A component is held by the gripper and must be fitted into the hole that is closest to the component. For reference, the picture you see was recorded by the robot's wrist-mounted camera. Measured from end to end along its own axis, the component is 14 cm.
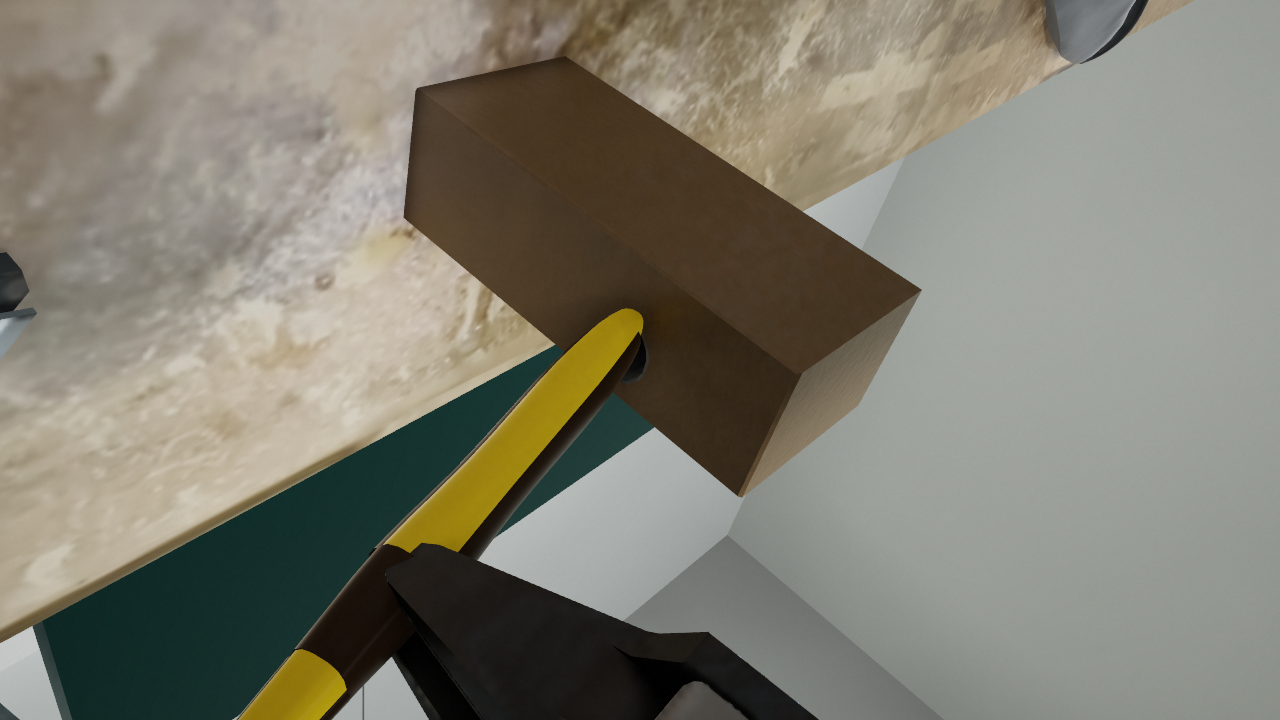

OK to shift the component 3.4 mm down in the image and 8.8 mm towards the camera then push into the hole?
Not yet. That move goes the wrong way. Tilt the component's rear end 14 deg up in the image and 10 deg away from the camera, pivoting on its leading end. Shift the component 3.4 mm down in the image and 8.8 mm away from the camera. Then guide it straight in.
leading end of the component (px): (634, 320)
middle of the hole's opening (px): (621, 348)
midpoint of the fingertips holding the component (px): (382, 568)
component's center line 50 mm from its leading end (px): (473, 503)
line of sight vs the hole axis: 49 deg
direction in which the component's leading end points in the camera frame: [0.42, -0.51, 0.75]
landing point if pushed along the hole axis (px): (642, 316)
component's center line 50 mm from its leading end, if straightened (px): (391, 445)
